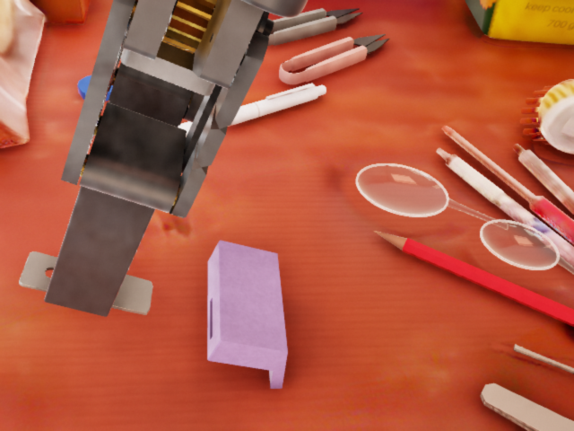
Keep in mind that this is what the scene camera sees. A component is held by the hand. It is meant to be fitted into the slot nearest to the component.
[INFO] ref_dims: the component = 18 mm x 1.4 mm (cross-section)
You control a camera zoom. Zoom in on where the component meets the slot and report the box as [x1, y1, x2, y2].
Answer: [0, 110, 270, 380]
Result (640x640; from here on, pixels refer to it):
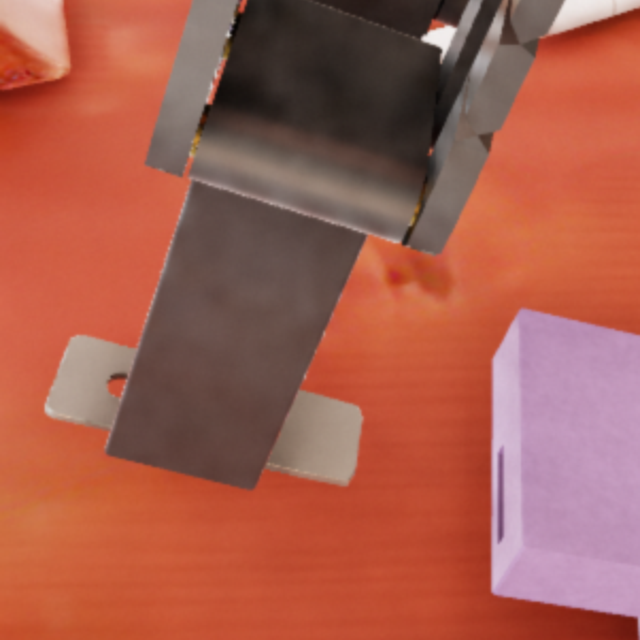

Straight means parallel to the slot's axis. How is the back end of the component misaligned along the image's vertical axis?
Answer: Tilted up

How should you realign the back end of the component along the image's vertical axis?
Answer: Tilt it down

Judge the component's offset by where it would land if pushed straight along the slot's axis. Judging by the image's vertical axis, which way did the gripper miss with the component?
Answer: Up

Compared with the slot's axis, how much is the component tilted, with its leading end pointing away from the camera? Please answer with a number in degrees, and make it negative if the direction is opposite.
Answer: -2

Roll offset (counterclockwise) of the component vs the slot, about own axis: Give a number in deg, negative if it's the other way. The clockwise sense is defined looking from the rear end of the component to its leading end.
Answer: 6
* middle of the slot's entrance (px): [500, 493]
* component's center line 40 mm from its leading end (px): [110, 385]
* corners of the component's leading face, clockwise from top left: [364, 407], [354, 482], [351, 488], [361, 412]
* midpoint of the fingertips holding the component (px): [202, 395]
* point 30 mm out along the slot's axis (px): [328, 461]
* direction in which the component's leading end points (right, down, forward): [0.91, 0.28, 0.32]
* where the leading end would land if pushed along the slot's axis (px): [504, 474]
